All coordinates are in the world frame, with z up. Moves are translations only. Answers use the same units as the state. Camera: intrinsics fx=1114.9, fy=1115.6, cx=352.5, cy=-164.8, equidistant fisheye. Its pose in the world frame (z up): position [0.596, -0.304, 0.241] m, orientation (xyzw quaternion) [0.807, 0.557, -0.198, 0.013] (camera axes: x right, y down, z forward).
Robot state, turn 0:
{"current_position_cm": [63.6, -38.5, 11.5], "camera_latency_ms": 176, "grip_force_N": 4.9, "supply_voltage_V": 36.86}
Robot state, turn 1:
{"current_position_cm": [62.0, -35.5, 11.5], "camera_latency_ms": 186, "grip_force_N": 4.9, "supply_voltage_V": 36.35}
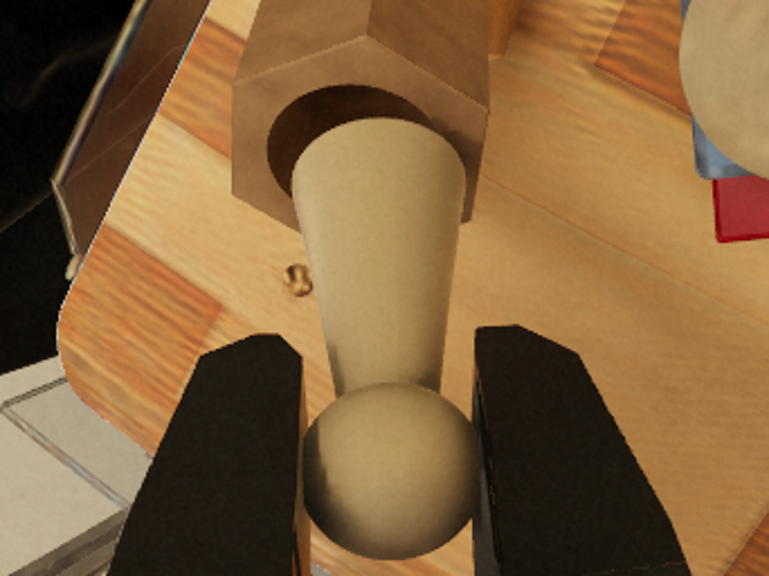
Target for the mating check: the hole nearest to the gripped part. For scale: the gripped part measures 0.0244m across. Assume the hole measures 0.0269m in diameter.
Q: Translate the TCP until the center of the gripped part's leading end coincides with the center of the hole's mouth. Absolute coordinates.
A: [61.5, -36.0, 10.6]
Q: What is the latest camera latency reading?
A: 186 ms
